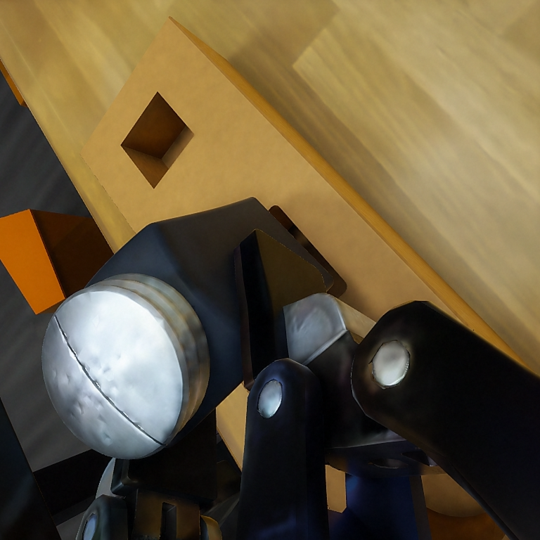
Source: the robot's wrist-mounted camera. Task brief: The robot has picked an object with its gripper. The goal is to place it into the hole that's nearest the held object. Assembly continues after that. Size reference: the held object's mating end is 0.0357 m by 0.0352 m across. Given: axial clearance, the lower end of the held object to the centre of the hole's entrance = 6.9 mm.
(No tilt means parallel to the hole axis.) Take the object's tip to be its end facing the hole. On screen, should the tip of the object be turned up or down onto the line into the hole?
down

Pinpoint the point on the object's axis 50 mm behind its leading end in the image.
[162, 339]

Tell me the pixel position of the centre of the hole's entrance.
[271, 283]

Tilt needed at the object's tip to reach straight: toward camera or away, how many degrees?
Toward, 7.2°

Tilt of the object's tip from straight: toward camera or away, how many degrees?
Away, 7.2°

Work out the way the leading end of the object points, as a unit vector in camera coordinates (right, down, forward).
[0.35, -0.24, 0.91]

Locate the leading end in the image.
[256, 276]

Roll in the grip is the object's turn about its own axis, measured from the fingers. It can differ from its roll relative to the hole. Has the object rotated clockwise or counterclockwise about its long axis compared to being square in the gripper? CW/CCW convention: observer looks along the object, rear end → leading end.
Counterclockwise

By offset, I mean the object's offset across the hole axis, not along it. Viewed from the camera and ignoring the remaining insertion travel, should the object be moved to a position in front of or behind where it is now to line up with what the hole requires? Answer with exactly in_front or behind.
in_front

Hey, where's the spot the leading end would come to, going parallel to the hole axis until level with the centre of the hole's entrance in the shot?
[267, 276]

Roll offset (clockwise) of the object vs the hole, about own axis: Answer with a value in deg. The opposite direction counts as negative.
1.4

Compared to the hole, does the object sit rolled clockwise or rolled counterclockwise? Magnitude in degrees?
Clockwise, 1.4°

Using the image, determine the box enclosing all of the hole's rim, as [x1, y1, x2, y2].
[205, 201, 350, 364]
